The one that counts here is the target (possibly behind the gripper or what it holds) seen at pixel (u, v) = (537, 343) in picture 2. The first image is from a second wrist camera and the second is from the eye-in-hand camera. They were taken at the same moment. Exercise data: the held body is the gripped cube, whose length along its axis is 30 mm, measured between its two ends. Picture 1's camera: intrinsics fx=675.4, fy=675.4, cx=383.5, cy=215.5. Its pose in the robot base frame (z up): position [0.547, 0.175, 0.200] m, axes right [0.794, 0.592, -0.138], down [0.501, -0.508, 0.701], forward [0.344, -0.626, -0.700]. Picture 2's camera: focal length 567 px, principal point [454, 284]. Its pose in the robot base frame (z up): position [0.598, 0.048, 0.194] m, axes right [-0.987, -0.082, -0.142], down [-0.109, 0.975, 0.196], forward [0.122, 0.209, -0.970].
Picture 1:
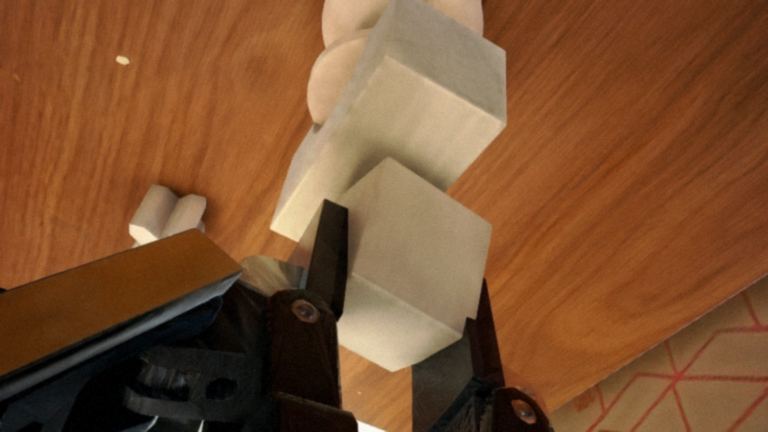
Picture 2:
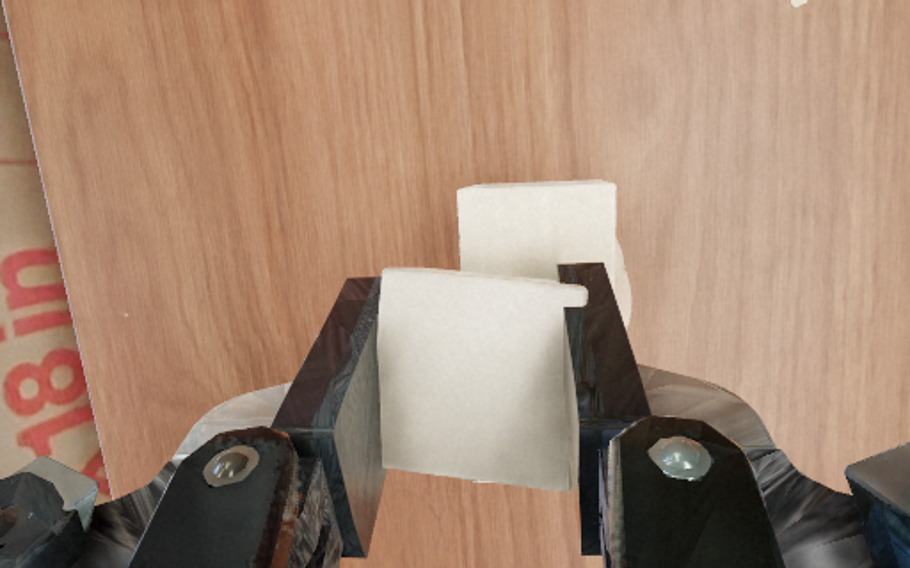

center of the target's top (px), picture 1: [375, 183]
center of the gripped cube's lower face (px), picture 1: [405, 215]
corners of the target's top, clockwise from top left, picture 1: [383, 54], [508, 125], [368, 277], [267, 229]
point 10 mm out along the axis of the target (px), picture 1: [368, 213]
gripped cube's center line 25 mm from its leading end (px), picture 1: [377, 309]
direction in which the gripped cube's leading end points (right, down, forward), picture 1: [0.25, -0.78, 0.58]
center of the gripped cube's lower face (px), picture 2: [489, 348]
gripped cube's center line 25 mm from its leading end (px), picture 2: [479, 371]
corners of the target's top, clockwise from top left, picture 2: [455, 188], [617, 181], [614, 489], [469, 483]
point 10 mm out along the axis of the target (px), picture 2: [537, 360]
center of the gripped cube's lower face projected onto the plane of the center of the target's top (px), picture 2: [491, 341]
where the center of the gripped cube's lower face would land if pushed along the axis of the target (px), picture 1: [407, 201]
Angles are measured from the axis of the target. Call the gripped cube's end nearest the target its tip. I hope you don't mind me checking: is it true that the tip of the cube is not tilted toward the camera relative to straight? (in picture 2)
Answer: Yes
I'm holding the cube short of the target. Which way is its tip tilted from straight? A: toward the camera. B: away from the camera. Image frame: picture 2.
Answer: B
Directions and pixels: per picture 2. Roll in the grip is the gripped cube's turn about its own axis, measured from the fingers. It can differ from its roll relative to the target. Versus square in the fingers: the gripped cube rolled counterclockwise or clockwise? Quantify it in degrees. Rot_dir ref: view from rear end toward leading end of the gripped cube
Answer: clockwise, 8 deg
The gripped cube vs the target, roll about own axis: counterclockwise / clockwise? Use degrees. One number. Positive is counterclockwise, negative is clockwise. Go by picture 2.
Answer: -7
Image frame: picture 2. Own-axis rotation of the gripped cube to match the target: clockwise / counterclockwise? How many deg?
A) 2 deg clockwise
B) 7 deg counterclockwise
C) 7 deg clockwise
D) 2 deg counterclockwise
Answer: B
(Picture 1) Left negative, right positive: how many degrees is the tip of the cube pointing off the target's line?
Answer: 5°
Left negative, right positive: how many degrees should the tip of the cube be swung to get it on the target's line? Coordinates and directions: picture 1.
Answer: -5°
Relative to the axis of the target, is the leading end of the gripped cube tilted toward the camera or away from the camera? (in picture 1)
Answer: toward
